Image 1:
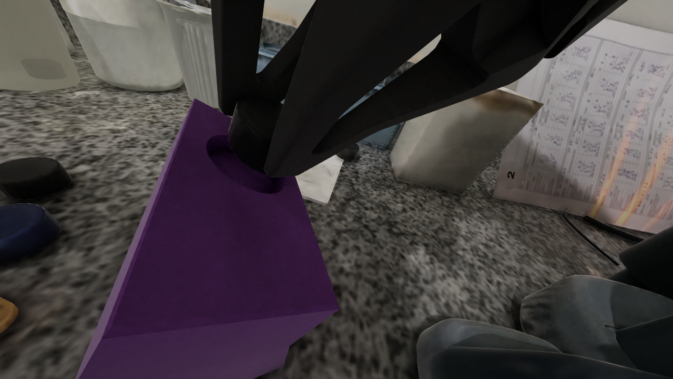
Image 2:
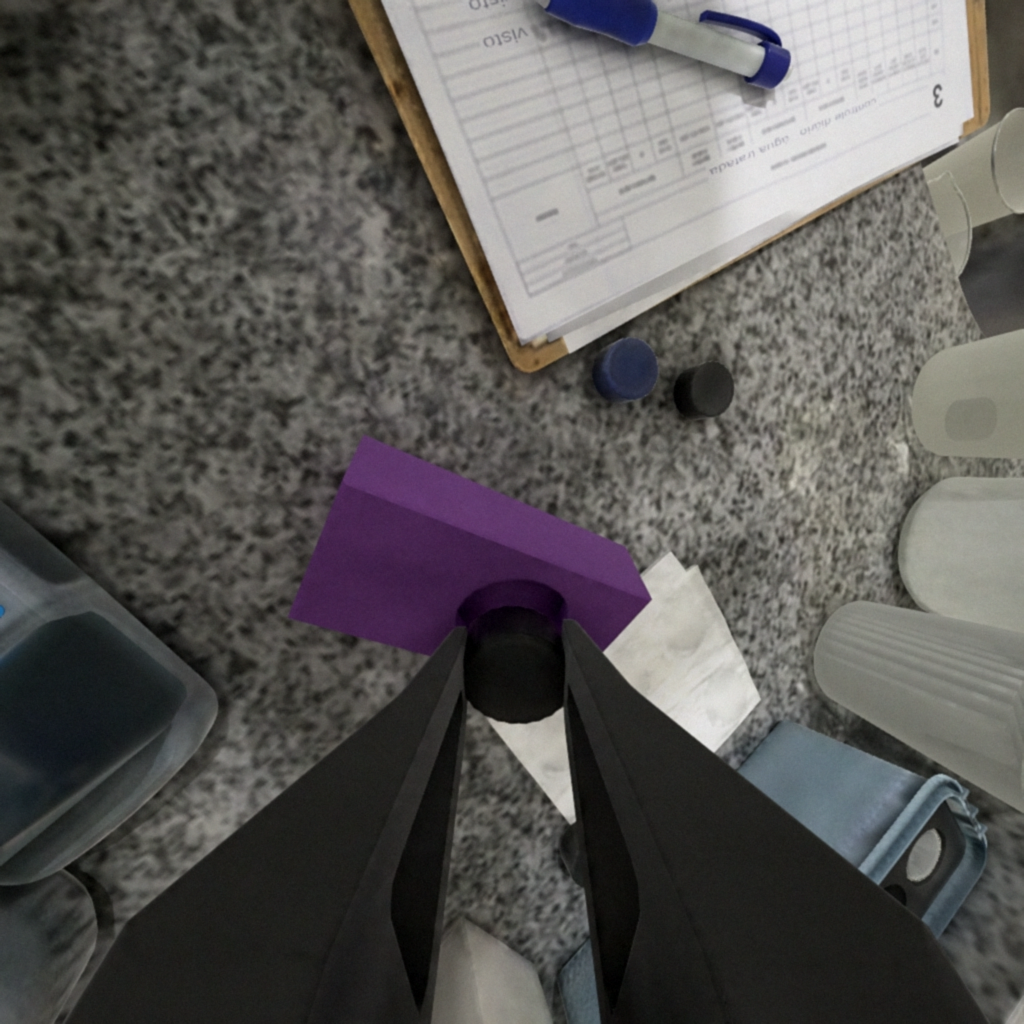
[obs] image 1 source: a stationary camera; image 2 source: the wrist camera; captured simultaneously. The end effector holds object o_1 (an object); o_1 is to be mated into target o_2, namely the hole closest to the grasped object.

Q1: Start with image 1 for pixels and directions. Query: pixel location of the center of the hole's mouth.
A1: (251, 163)
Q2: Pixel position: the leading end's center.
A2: (265, 149)
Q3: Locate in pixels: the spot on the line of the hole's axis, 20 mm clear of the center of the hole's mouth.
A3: (280, 120)
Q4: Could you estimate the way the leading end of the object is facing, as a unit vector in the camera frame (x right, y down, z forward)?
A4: [-0.59, 0.58, 0.56]
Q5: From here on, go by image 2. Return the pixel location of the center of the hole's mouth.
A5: (513, 621)
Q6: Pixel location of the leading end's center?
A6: (514, 647)
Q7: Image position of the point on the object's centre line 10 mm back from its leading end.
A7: (514, 674)
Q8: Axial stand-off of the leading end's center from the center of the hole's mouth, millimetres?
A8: 8 mm
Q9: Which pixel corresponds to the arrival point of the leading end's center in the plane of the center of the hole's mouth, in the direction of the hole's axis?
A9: (511, 625)
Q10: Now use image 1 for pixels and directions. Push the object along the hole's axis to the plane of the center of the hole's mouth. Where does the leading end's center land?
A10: (254, 164)
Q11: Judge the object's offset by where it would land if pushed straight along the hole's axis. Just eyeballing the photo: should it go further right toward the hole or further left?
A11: It should go further left.
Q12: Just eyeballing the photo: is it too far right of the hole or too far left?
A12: It's too far right.
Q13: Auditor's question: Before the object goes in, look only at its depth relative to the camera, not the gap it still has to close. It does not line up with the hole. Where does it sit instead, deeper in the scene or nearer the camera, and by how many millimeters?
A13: Deeper in the scene, 1 mm
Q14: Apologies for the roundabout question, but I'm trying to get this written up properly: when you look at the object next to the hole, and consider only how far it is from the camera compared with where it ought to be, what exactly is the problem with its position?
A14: It's too far from the camera
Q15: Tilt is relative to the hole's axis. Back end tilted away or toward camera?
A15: toward
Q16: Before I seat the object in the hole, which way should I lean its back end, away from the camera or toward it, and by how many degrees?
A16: Away from the camera, by 13.8 degrees.
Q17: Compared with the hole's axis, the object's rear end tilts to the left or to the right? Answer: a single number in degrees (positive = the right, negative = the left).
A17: -4.7
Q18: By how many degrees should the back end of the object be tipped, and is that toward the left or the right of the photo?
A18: 4.7°, toward the right.
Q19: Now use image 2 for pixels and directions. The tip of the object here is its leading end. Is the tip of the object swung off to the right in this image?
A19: Yes.
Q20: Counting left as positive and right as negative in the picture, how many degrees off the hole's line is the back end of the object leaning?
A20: 4.1°
